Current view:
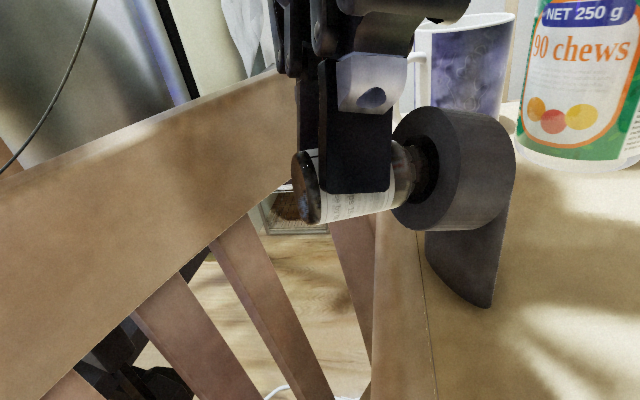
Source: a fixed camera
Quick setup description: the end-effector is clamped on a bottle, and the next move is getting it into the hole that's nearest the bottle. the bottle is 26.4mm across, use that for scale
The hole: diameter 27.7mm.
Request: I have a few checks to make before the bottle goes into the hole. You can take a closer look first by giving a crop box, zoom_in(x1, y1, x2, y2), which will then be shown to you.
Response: zoom_in(260, 30, 510, 280)
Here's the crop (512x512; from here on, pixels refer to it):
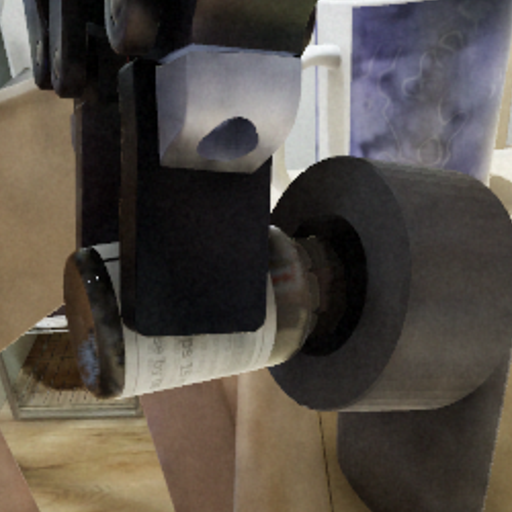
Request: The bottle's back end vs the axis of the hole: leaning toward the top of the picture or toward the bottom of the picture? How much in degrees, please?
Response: Down, 12°
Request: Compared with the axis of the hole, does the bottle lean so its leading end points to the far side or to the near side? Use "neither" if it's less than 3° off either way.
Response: Near side
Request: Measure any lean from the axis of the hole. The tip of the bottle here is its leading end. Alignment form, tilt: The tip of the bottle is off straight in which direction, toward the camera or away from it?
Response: The tip is off straight by 4° toward the camera.
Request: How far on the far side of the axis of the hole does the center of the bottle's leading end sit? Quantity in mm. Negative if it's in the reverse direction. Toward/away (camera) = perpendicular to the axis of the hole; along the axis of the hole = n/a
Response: -3.1
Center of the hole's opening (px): (317, 285)
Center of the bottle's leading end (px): (317, 284)
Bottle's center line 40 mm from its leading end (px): (113, 321)
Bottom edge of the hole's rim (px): (311, 356)
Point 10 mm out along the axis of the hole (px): (273, 282)
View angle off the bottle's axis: 58°
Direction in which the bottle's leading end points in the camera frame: [0.95, -0.18, 0.26]
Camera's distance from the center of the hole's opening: 13.4 cm
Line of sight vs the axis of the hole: 53°
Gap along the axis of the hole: 2.4 mm
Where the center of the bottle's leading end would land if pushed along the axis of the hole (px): (328, 285)
